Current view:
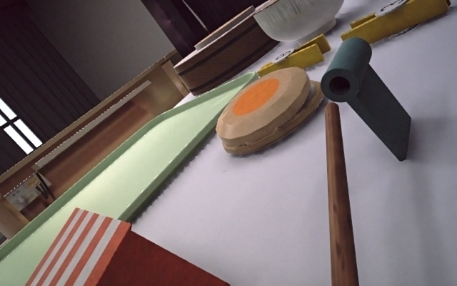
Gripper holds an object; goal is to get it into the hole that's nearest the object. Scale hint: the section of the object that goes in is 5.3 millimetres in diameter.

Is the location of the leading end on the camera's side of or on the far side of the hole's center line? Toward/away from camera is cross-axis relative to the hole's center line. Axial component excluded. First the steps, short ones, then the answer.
Leading end at [331, 107], hole at [339, 86]
Gap along the axis ≈ 9.1 mm
Pushed straight in, it lands at [336, 95]
Its miss has a component of 10.0 px away from the camera
Scale that way ≈ 2.33 px/mm
Offset = 10.0 / 2.33 = 4.3 mm
Final answer: Far side
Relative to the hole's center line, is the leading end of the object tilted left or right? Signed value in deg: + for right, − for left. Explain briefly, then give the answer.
Leading end at [331, 107]
50 mm back along its center line: [339, 209]
If it were straight, that would be at [290, 199]
The difference has a component of 48.6 px right
At about 3.91 px/mm, that's 48.6 / 3.91 = 12.4 mm
Its rear end leans asin(12.4 / 50) = 14° that way, so its leading end points left
Final answer: -14
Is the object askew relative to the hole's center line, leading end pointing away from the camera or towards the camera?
Away
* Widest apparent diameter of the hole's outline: 22 px
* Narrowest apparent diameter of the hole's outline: 19 px
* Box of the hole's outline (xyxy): [328, 76, 350, 95]
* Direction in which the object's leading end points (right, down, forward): [0.19, -0.61, 0.77]
